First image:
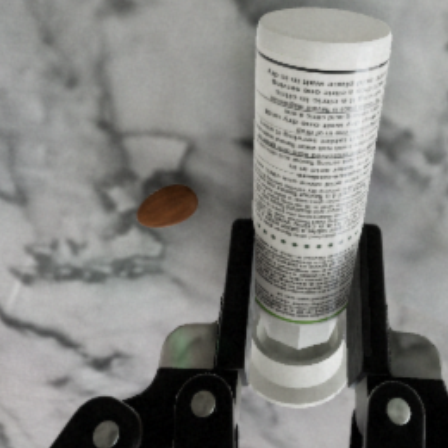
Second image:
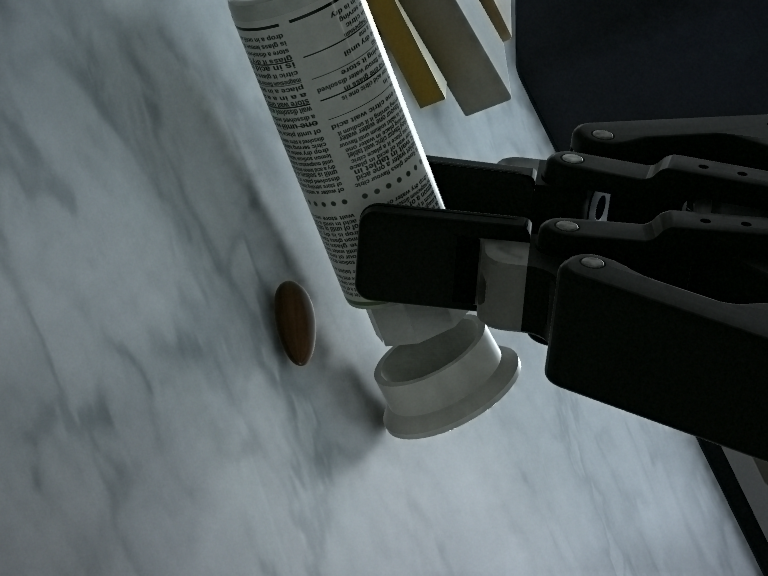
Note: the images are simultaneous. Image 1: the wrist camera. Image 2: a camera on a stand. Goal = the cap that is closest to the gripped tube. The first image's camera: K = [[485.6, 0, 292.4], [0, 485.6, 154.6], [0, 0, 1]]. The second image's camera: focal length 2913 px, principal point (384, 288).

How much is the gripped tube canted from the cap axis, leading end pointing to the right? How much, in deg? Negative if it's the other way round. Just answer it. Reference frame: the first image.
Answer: -2
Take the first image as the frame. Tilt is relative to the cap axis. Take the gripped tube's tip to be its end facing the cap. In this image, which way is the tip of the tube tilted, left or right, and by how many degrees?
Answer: Left, 2 degrees
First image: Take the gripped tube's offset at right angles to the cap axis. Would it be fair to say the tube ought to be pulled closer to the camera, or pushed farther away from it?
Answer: pushed
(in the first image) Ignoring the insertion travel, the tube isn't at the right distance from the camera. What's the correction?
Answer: Move it farther from the camera.
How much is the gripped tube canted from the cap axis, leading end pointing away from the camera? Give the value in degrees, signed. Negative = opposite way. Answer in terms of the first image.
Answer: 6
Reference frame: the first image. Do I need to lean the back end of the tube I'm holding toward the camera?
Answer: No.
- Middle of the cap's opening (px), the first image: (297, 329)
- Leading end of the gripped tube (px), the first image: (298, 316)
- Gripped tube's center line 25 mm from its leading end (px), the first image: (304, 252)
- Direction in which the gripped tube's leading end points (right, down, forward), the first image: [-0.06, 0.87, 0.49]
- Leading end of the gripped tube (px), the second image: (424, 320)
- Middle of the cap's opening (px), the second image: (429, 350)
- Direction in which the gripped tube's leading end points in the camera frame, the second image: [0.34, 0.86, 0.37]
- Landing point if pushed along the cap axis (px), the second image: (437, 346)
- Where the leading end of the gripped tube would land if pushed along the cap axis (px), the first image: (298, 334)
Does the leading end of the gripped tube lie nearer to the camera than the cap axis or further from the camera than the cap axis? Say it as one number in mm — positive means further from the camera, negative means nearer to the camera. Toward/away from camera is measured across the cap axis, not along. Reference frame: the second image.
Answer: -0.5
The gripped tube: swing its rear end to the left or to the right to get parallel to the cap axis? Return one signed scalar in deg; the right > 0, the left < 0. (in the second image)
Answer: -6
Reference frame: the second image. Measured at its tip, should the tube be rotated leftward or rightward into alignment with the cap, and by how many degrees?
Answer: Rightward, 6°
